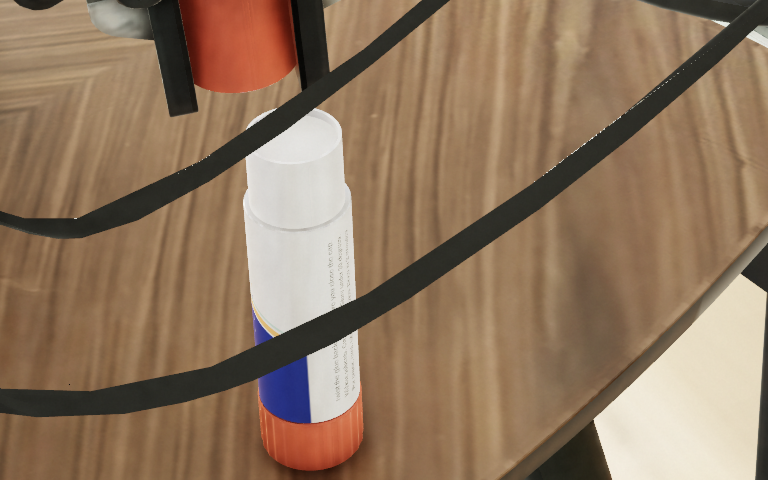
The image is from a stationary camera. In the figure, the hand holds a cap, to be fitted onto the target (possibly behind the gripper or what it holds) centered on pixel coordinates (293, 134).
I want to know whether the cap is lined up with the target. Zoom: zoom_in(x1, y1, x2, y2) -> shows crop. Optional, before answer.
zoom_in(70, 0, 420, 350)
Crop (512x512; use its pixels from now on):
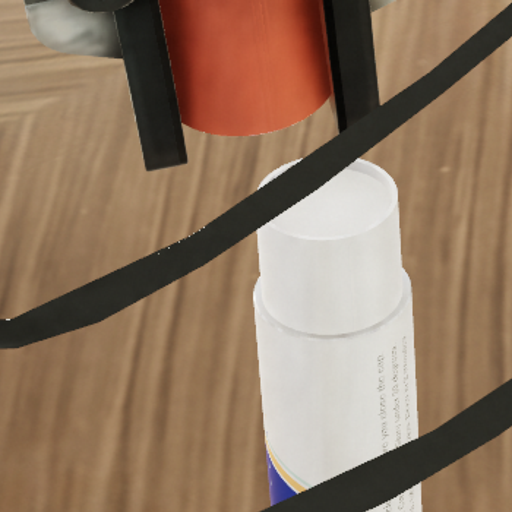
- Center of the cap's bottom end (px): (249, 85)
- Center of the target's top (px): (326, 196)
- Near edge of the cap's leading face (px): (253, 136)
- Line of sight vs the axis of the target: 54°
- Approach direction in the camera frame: [0.03, 0.78, 0.63]
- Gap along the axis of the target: 27.8 mm
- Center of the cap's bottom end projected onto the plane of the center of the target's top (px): (261, 229)

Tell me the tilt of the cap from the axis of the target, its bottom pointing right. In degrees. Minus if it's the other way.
3

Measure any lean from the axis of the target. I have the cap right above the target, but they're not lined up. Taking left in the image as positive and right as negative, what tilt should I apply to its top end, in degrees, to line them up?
-3°

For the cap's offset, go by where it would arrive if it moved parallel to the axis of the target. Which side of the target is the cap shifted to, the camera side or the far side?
The camera side, 7.6 mm.

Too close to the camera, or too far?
Too close.
